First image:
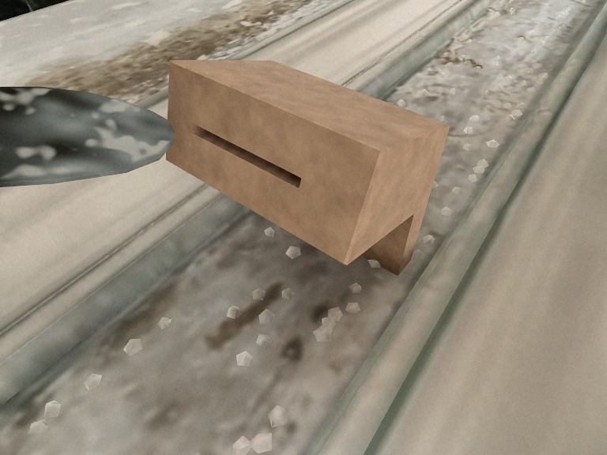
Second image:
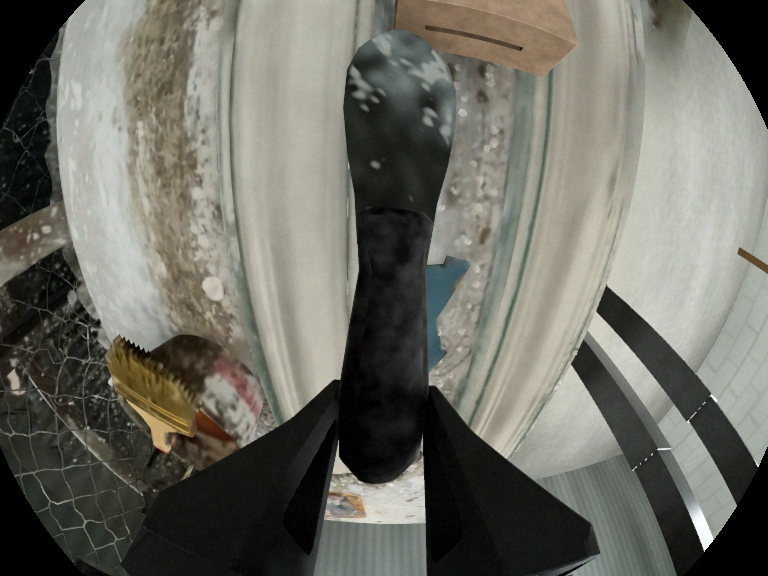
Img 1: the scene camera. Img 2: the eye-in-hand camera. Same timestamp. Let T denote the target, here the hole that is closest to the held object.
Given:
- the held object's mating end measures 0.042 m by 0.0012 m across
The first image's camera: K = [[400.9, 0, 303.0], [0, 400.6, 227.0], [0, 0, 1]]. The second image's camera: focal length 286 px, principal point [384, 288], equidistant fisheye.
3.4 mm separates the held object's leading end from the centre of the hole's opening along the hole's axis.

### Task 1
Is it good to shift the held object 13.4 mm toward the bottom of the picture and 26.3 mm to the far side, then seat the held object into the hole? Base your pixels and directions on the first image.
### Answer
No. That move goes the wrong way. Swing the held object's back end 3° toward the bottom of the picture, pivoting on its leading end. Roll it 11° counterclockwise, as seen from its back end. Shift the held object 13.4 mm toward the bottom of the picture and 26.3 mm to the near side. Then guide it straight in.
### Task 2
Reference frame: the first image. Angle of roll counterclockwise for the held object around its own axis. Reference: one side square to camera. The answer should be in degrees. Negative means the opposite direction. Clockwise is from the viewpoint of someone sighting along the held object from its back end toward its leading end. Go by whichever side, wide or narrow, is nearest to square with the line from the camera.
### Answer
-33
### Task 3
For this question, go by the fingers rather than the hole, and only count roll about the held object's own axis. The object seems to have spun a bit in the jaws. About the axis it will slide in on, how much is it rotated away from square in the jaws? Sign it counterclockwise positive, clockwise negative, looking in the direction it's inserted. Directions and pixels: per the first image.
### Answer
-15°
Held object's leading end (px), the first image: [167, 121]
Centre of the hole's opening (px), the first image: [241, 153]
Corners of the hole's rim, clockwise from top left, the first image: [192, 123], [301, 178], [299, 188], [191, 132]
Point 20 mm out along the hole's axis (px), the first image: [188, 166]
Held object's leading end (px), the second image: [406, 30]
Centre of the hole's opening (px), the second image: [475, 36]
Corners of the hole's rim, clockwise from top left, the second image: [425, 25], [523, 47], [520, 51], [424, 29]
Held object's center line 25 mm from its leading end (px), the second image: [403, 72]
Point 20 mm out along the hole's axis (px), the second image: [478, 70]
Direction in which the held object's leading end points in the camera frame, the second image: [0.07, -0.99, -0.09]
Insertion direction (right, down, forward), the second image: [0.06, -0.99, -0.15]
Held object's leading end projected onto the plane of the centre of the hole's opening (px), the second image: [406, 25]
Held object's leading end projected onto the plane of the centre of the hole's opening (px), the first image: [176, 120]
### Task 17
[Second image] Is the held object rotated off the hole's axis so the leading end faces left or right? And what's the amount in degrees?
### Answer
0°
